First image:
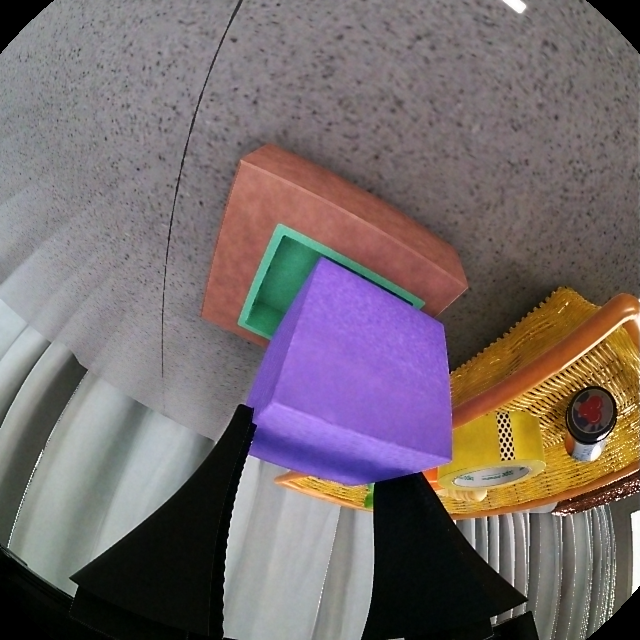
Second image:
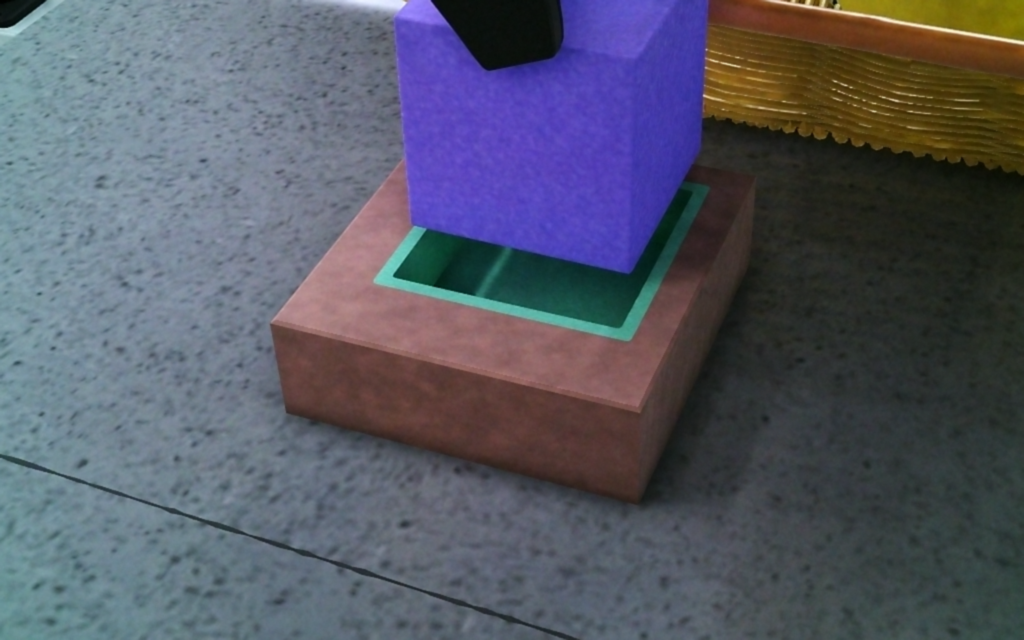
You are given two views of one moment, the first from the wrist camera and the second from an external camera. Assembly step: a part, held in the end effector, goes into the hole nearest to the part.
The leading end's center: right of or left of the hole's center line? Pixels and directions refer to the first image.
Right
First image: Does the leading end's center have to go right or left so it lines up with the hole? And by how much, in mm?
Left, 15 mm
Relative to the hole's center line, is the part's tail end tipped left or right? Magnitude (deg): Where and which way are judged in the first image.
0°
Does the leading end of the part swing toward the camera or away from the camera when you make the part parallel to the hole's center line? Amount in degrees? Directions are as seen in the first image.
Away, 1°
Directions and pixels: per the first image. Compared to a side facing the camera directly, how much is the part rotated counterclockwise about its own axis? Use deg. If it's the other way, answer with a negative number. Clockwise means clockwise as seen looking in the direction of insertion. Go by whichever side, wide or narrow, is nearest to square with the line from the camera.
-24
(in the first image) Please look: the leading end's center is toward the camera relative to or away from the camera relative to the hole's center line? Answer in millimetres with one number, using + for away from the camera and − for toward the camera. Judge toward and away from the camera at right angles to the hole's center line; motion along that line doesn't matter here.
3
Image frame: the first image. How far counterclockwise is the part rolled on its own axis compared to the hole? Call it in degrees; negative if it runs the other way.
0
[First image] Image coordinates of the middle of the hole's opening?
[320, 314]
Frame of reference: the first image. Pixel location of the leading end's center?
[350, 331]
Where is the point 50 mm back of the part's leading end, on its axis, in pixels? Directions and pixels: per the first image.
[332, 436]
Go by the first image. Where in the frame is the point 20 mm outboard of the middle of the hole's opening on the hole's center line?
[310, 348]
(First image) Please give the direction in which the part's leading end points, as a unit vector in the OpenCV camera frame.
[0.19, -0.71, 0.68]
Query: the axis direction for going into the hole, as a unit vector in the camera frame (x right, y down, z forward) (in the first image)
[0.20, -0.70, 0.68]
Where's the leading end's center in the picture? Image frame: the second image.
[560, 187]
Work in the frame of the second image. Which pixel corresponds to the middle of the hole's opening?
[547, 232]
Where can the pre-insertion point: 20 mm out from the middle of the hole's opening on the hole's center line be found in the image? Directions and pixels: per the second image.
[545, 167]
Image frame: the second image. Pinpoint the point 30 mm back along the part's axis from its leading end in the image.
[559, 87]
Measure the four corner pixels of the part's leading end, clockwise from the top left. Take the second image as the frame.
[499, 110], [701, 149], [630, 276], [409, 226]
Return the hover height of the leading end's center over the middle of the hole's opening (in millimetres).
4 mm
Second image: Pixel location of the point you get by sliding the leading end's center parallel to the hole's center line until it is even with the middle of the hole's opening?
[560, 198]
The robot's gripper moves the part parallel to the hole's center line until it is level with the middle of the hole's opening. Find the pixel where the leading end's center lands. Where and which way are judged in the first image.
[351, 326]
